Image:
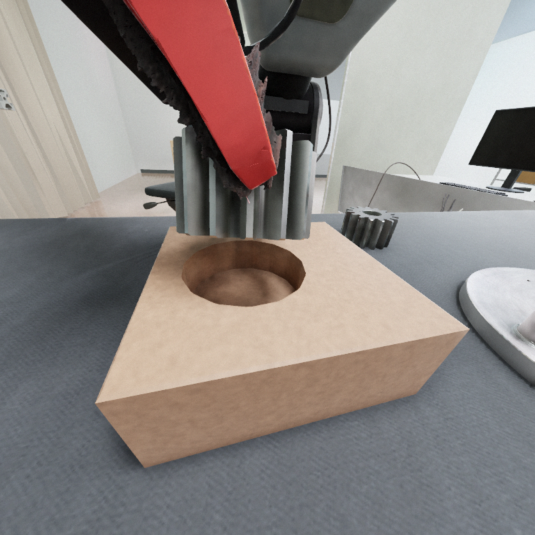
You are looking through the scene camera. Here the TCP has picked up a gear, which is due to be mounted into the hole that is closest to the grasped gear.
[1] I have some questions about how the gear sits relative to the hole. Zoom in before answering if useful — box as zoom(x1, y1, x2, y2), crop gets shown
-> zoom(120, 130, 360, 370)
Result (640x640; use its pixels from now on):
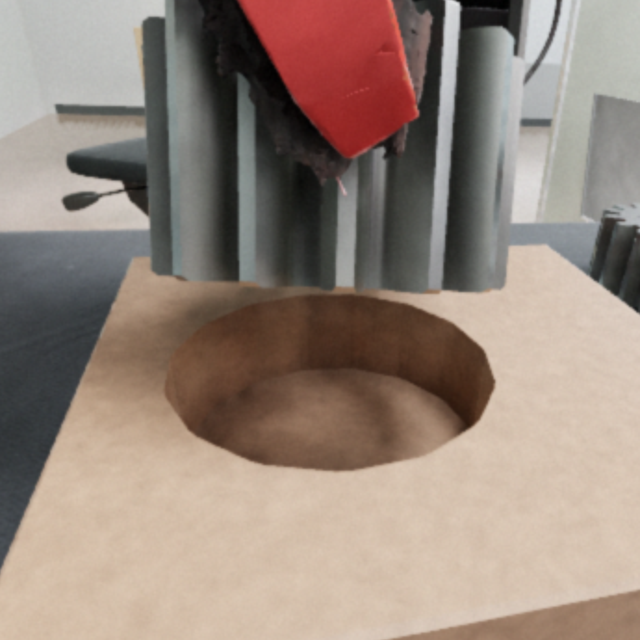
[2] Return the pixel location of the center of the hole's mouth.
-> [334, 361]
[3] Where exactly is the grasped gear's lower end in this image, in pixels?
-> [334, 279]
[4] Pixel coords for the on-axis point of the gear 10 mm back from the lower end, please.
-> [336, 197]
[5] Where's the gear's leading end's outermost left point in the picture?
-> [159, 271]
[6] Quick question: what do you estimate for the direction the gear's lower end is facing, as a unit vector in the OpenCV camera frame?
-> [-0.05, 0.98, 0.20]
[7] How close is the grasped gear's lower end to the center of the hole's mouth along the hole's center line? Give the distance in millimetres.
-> 12.2 mm
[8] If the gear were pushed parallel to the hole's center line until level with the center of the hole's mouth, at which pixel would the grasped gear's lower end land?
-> [334, 362]
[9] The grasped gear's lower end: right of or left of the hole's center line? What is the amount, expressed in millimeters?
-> 0.0 mm
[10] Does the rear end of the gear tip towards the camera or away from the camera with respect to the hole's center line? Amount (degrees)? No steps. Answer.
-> Away, 20°
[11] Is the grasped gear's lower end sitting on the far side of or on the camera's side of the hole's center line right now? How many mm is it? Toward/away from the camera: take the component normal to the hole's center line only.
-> Camera's side, 0.3 mm
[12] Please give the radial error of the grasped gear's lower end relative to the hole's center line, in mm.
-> 0.3 mm
